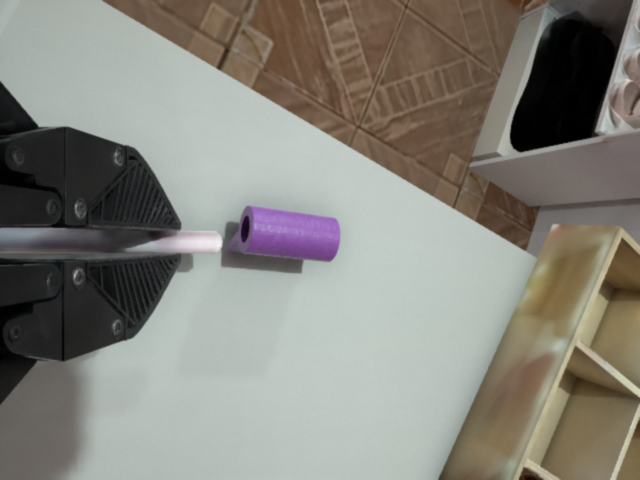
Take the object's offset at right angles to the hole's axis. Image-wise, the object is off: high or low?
Low
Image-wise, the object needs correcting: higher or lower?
Higher
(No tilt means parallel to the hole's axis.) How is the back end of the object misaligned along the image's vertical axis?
Tilted down
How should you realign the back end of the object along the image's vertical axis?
Tilt it up
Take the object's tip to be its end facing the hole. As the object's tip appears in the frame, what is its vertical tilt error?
Tip tilted up
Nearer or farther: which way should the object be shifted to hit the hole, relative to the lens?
Farther
